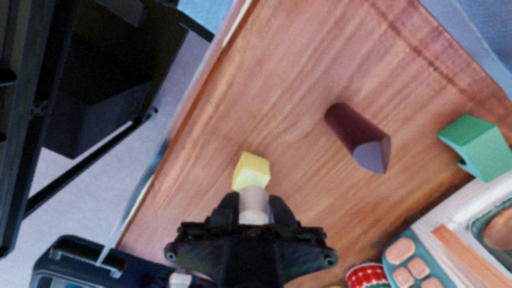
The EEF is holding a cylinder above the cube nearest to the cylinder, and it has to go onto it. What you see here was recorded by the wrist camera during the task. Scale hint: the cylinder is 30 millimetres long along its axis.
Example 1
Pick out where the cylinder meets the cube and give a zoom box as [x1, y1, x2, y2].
[200, 140, 300, 240]
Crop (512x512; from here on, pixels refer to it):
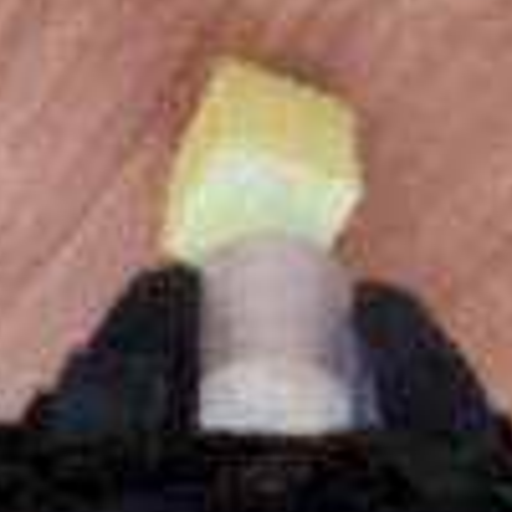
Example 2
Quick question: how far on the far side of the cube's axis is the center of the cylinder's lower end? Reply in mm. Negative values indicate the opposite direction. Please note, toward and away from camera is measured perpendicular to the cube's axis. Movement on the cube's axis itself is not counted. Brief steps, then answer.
Leading end at (270, 290), cube at (260, 221)
Gap along the axis ≈ 8.5 mm
Pushed straight on, it lands at (270, 260)
Its miss has a component of 38.4 px away from the camera
Scale that way ≈ 4.13 px/mm
Offset = 38.4 / 4.13 = 9.3 mm
Answer: 9.3
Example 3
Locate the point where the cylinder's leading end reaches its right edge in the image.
(348, 291)
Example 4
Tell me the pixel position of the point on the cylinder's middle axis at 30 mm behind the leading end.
(268, 422)
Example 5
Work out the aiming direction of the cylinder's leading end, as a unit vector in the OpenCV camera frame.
[0.00, -0.49, 0.87]
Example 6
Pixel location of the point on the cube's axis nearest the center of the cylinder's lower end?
(259, 251)
